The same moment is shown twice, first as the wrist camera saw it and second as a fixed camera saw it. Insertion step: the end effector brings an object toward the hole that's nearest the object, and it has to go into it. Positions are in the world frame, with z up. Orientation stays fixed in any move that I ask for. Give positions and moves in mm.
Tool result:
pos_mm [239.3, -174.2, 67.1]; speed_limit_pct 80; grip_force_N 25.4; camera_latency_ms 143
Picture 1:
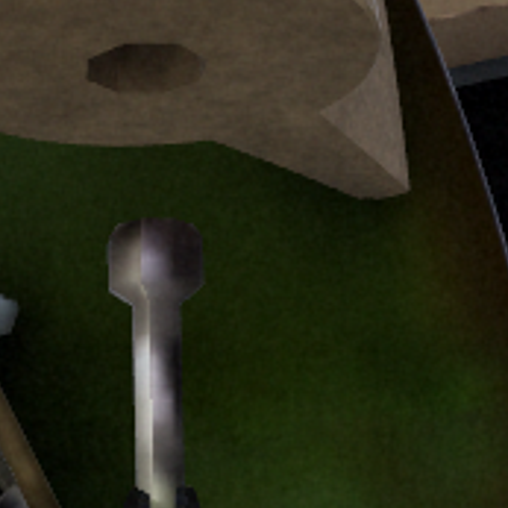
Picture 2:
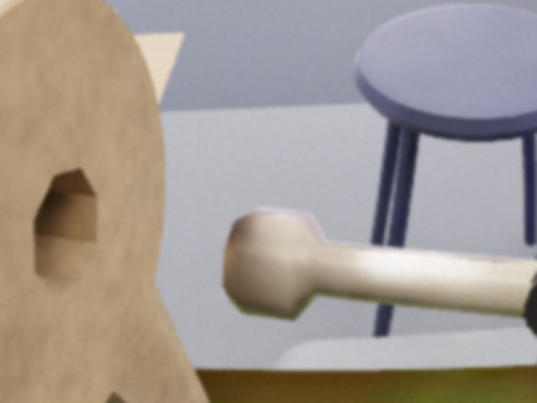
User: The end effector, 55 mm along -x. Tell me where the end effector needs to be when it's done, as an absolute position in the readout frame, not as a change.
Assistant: [184.3, -174.2, 67.1]
